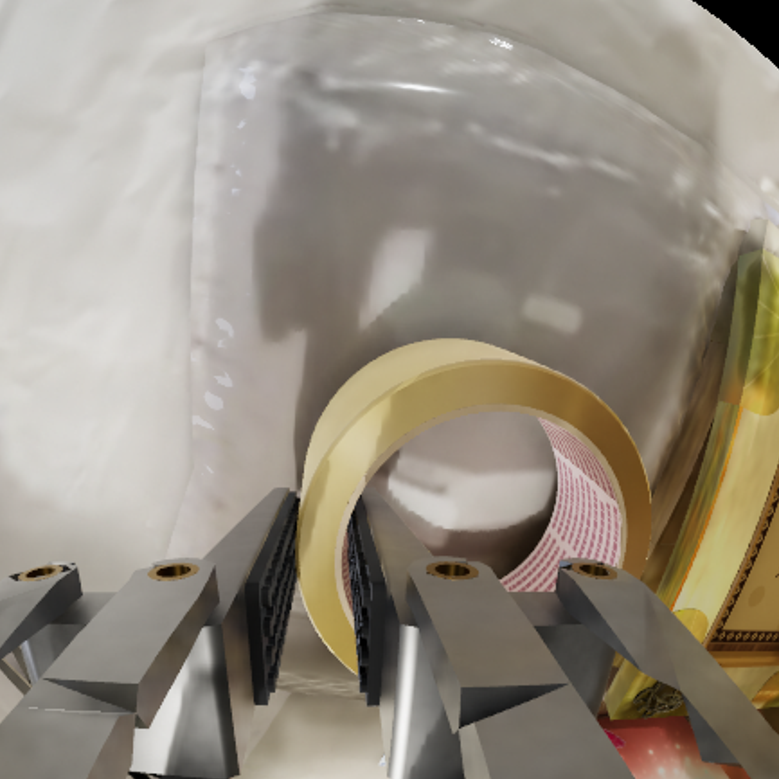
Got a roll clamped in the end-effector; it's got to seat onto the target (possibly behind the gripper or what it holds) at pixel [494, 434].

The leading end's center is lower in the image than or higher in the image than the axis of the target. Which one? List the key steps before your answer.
Leading end at (454, 494), target at (494, 434)
Gap along the axis ≈ 6.4 mm
Pushed straight on, it lands at (448, 486)
Its miss has a component of 55.0 px down in the image
Scale that way ≈ 2.82 px/mm
Offset = 55.0 / 2.82 = 19.5 mm
Answer: lower

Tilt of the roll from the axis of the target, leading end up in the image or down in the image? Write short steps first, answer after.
Leading end at (454, 494)
30 mm back along its center line: (479, 535)
If it were straight, that would be at (484, 540)
The difference has a component of 5.0 px up in the image
At about 3.26 px/mm, that's 5.0 / 3.26 = 1.5 mm
Its rear end leans asin(1.5 / 30) = 3° that way, so its leading end points down in the image
Answer: down

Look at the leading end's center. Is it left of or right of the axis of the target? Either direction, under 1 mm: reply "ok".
left

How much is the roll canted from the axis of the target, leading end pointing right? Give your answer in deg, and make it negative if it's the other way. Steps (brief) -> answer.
Leading end at (454, 494)
30 mm back along its center line: (479, 535)
If it were straight, that would be at (484, 540)
The difference has a component of 6.0 px left
At about 3.32 px/mm, that's 6.0 / 3.32 = 1.8 mm
Its rear end leans asin(1.8 / 30) = 3° that way, so its leading end points right
Answer: 3
